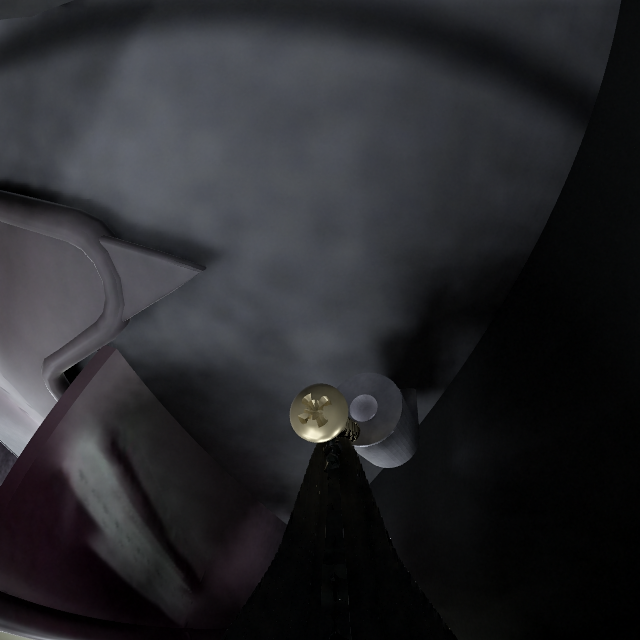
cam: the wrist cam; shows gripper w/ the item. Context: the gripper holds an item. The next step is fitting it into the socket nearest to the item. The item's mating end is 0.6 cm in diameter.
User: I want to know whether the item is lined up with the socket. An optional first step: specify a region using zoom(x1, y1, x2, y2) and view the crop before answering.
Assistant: zoom(270, 380, 400, 510)
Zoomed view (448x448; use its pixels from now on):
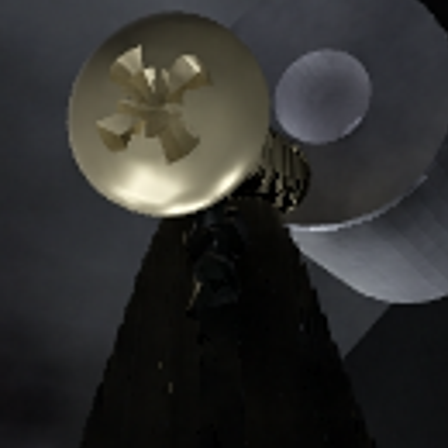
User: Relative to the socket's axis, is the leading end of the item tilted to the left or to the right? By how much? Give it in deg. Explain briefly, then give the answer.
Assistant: Leading end at (273, 177)
20 mm back along its center line: (193, 129)
If it were straight, that would be at (172, 89)
The difference has a component of 19.7 px to the right
At about 15.07 px/mm, that's 19.7 / 15.07 = 1.3 mm
Its tail end leans asin(1.3 / 20) = 4° that way, so its leading end points to the left
Final answer: Left, 4°
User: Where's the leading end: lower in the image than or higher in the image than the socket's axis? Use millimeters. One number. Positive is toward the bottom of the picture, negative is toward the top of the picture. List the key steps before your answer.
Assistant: Leading end at (273, 177), socket at (322, 95)
Gap along the axis ≈ 2.2 mm
Pushed straight in, it lands at (282, 184)
Its miss has a component of 82.0 px toward the bottom of the picture
Scale that way ≈ 11.62 px/mm
Offset = 82.0 / 11.62 = 7.1 mm
Final answer: 7.1
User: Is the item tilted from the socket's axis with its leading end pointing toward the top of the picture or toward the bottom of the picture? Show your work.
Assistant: Leading end at (273, 177)
20 mm back along its center line: (193, 129)
If it were straight, that would be at (172, 89)
The difference has a component of 42.2 px toward the bottom of the picture
At about 14.83 px/mm, that's 42.2 / 14.83 = 2.8 mm
Its tail end leans asin(2.8 / 20) = 8° that way, so its leading end points toward the top of the picture
Final answer: Up
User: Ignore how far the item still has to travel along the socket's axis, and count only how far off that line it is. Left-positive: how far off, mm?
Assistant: 3.7 mm
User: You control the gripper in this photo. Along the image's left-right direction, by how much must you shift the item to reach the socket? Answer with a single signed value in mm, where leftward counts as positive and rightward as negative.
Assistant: -3.7 mm
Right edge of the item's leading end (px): (311, 172)
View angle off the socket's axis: 26°
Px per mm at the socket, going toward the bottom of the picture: 11.4
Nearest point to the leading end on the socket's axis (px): (314, 86)
